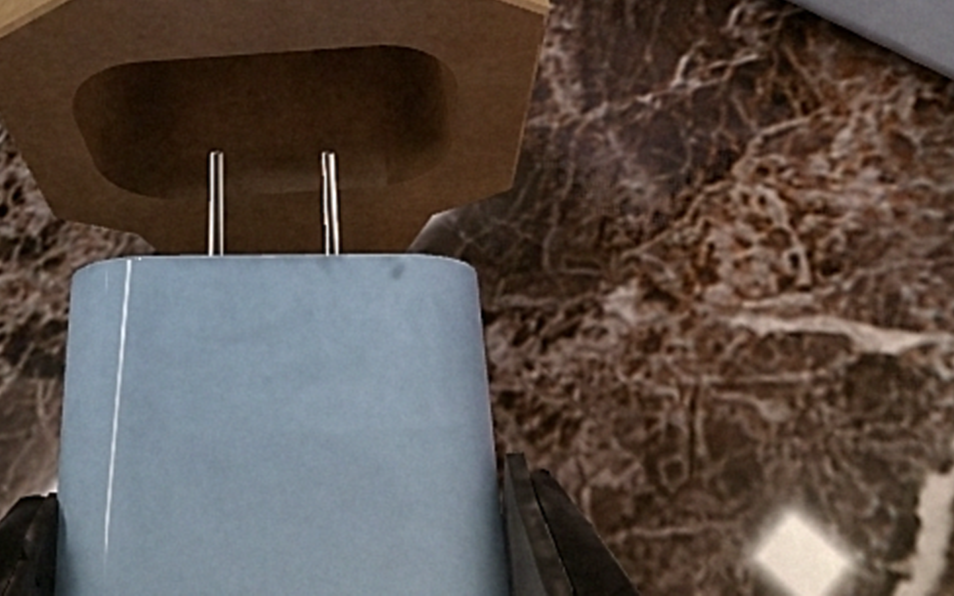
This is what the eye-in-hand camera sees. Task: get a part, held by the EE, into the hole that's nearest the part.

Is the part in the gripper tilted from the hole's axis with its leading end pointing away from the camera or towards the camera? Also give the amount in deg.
Towards, 11°
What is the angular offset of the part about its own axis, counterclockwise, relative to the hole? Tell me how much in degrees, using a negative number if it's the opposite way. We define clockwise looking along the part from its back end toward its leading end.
-8
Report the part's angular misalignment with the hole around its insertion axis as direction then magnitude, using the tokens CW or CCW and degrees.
CW 8
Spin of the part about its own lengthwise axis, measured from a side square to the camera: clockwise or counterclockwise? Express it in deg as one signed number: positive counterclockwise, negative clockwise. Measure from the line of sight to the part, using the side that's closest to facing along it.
-3
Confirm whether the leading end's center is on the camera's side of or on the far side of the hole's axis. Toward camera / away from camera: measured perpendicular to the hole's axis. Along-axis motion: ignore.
Far side
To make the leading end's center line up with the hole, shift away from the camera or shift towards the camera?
Towards
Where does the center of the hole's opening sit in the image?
(268, 130)
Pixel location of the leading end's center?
(272, 155)
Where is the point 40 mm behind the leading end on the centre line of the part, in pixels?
(278, 525)
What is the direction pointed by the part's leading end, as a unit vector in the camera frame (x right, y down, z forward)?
[-0.03, -0.91, 0.41]
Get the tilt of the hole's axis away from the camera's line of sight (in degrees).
55°
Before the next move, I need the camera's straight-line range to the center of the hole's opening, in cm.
11.5 cm
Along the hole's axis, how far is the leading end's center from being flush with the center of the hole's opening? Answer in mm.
2.5 mm
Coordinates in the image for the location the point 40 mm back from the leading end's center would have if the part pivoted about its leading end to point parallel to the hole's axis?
(279, 513)
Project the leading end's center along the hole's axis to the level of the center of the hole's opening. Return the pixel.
(271, 138)
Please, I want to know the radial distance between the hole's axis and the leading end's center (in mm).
1.6 mm
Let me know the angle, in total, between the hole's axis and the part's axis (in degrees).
11°
